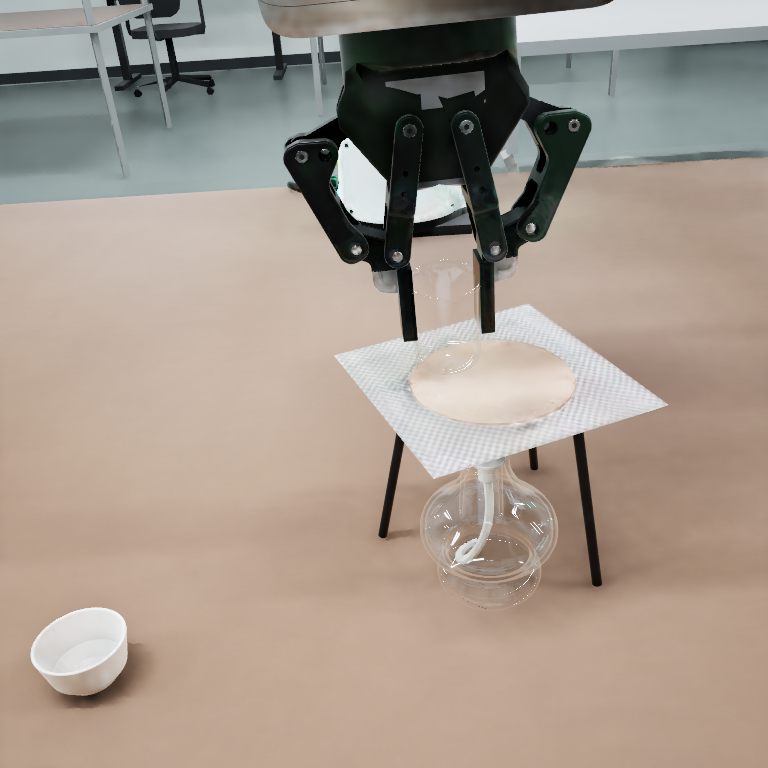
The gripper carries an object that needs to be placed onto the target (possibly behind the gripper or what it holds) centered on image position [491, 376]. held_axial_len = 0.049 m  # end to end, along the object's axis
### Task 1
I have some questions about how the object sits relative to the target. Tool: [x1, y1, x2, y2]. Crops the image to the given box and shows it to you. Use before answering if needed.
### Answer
[250, 70, 690, 510]
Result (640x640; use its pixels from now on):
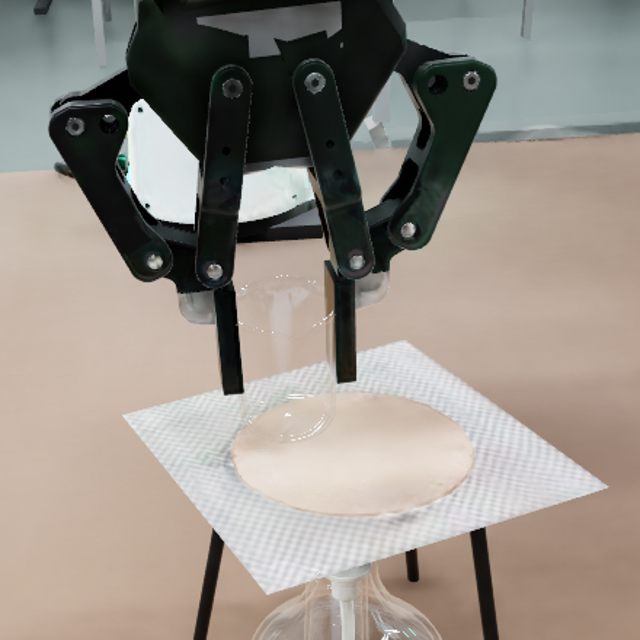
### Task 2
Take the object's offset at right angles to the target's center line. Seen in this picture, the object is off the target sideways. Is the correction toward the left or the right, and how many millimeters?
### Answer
Toward the right, 22.4 mm
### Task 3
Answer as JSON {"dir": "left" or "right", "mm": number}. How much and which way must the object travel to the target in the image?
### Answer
{"dir": "right", "mm": 22.4}
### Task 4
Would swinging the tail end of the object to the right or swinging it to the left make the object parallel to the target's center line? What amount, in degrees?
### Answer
Right, 1°
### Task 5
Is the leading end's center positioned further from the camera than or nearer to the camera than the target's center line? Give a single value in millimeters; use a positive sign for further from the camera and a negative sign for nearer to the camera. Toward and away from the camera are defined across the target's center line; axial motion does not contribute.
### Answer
9.7
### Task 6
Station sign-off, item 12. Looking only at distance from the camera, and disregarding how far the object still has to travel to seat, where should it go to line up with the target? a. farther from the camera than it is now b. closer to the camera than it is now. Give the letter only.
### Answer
b
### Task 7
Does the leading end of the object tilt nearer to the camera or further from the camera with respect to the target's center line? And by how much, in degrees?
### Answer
Further, 6°
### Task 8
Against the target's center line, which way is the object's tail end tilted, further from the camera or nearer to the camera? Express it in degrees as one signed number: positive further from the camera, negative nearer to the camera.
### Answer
-6
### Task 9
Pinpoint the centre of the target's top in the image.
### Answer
[351, 445]
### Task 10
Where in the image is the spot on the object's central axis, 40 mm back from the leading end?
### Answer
[283, 326]
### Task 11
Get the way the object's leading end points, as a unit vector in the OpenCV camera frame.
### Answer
[0.09, 0.80, 0.60]
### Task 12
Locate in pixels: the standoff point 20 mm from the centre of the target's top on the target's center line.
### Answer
[352, 395]
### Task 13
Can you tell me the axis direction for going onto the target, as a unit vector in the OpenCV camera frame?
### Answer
[0.06, 0.86, 0.51]
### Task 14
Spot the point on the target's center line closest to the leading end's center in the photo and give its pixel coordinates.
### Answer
[351, 434]
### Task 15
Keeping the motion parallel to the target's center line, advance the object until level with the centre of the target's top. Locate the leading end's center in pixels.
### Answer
[288, 431]
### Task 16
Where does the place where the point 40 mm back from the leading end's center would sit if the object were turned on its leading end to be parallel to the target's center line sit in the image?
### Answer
[286, 320]
